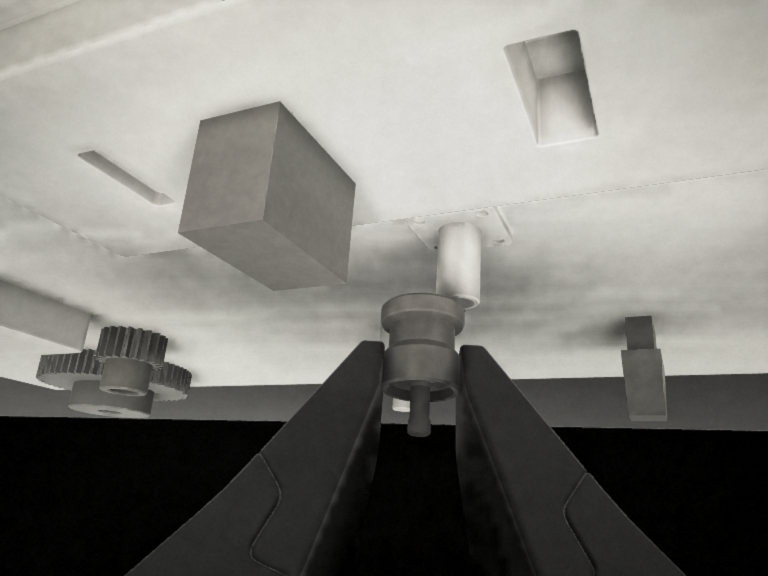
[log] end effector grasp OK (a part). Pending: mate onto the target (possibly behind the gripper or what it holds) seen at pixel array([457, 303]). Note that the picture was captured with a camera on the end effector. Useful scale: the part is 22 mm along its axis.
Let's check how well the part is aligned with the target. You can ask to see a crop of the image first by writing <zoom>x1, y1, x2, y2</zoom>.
<zoom>250, 250, 500, 500</zoom>
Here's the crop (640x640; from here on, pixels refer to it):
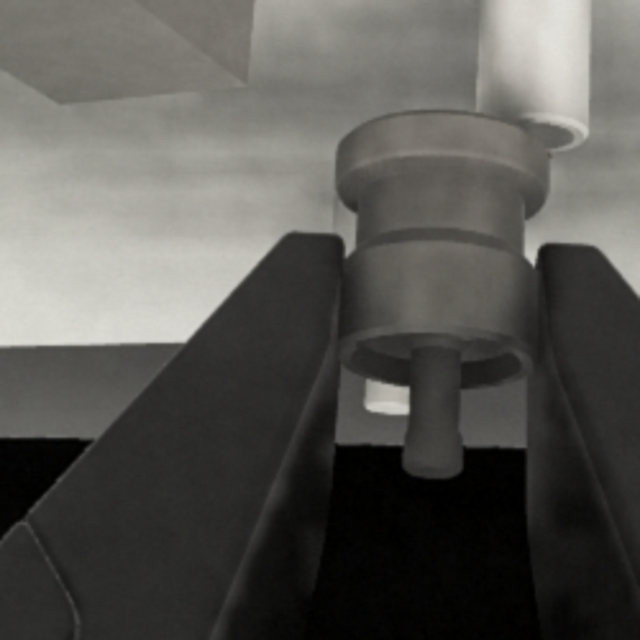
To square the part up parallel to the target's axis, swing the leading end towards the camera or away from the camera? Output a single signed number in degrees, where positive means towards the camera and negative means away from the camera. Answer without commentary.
6
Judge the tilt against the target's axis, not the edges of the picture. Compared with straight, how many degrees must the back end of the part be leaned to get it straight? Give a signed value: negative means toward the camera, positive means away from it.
+6°
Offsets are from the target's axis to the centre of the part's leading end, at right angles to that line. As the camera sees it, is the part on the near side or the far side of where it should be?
the near side
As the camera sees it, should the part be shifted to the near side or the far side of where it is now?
the far side
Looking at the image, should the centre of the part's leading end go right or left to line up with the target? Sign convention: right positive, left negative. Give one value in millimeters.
6
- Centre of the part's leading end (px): (442, 152)
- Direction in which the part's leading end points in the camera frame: [0.06, -0.90, 0.44]
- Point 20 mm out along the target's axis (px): (524, 409)
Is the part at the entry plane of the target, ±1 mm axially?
No
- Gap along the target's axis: 4 mm
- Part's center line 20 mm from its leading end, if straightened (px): (428, 444)
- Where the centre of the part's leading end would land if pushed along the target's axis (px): (445, 102)
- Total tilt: 6°
